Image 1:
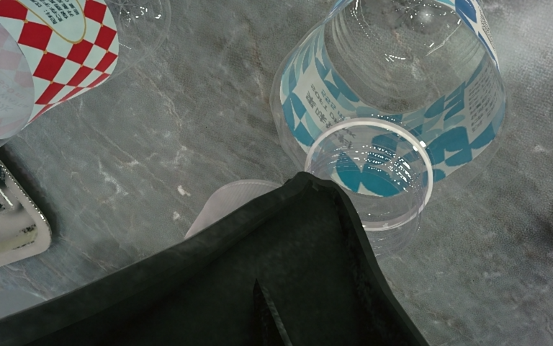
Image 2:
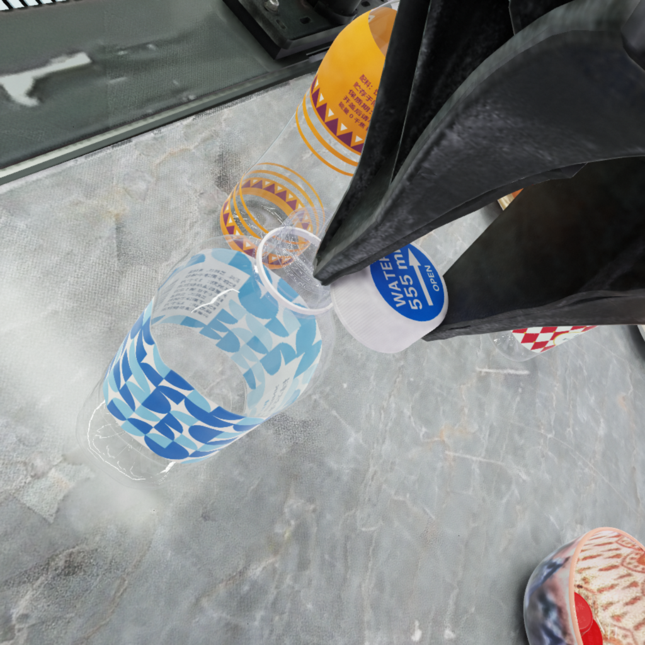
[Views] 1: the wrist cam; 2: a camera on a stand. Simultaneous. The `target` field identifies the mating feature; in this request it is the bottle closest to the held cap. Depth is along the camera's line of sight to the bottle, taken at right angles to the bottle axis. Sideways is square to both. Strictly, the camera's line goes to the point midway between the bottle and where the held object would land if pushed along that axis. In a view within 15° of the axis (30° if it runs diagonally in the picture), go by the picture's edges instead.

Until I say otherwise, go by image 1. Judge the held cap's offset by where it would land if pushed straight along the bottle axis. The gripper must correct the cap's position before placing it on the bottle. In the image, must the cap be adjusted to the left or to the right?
To the right

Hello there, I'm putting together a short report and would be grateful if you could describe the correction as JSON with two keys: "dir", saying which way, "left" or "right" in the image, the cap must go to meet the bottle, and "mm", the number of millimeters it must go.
{"dir": "right", "mm": 16.6}

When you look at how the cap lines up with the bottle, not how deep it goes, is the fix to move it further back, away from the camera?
No

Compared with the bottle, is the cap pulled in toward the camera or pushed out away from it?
Pushed out
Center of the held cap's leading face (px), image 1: [264, 236]
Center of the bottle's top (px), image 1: [354, 214]
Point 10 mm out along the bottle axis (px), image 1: [346, 244]
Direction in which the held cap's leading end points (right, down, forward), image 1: [0.28, -0.50, 0.82]
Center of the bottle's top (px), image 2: [328, 243]
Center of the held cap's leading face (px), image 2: [375, 303]
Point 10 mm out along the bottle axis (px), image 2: [347, 224]
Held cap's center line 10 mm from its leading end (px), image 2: [397, 287]
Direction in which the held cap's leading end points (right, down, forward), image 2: [-0.52, 0.42, 0.74]
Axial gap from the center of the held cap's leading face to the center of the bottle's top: 1.0 mm
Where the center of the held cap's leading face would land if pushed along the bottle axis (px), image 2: [373, 305]
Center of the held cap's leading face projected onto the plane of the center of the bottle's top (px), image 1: [265, 233]
